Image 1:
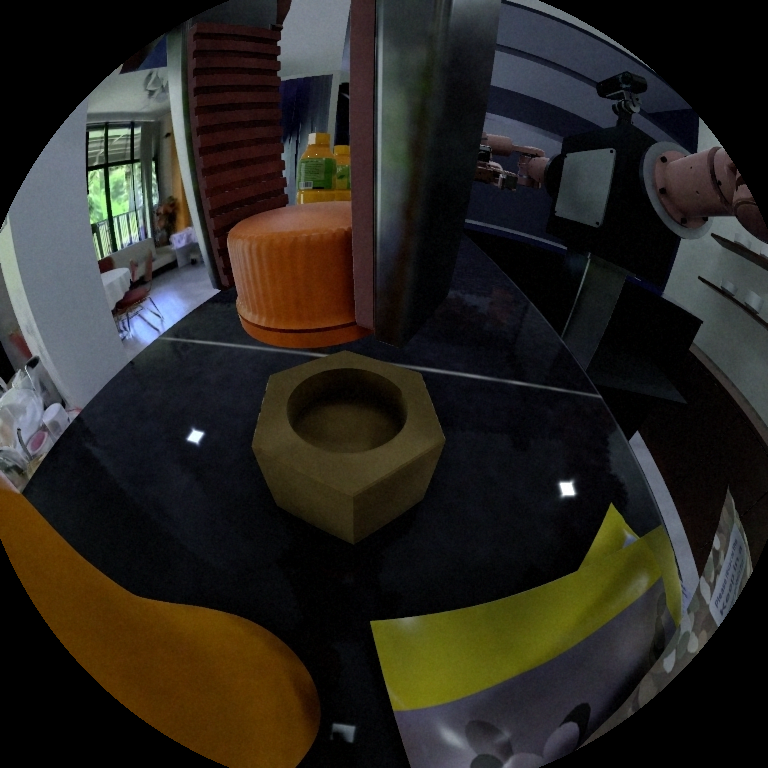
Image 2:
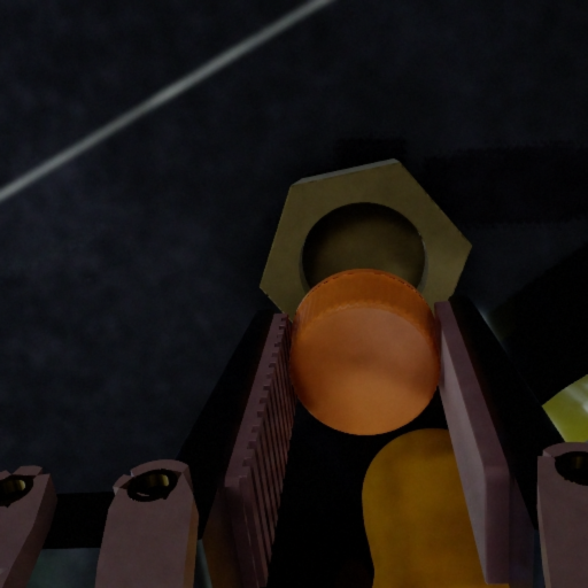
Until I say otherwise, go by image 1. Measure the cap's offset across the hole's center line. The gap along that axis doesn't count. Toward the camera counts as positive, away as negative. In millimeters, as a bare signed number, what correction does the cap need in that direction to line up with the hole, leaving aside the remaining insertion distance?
-7
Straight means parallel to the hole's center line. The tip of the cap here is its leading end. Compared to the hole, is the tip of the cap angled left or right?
Right.
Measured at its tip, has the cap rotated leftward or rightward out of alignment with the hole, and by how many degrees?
Rightward, 3.9°
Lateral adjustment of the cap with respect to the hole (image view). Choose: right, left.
Right
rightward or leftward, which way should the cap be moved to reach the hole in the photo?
rightward
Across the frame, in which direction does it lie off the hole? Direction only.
left
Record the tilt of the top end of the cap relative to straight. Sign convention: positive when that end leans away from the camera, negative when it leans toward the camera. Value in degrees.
-4.9°
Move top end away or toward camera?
away
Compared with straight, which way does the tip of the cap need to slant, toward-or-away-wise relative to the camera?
Toward the camera
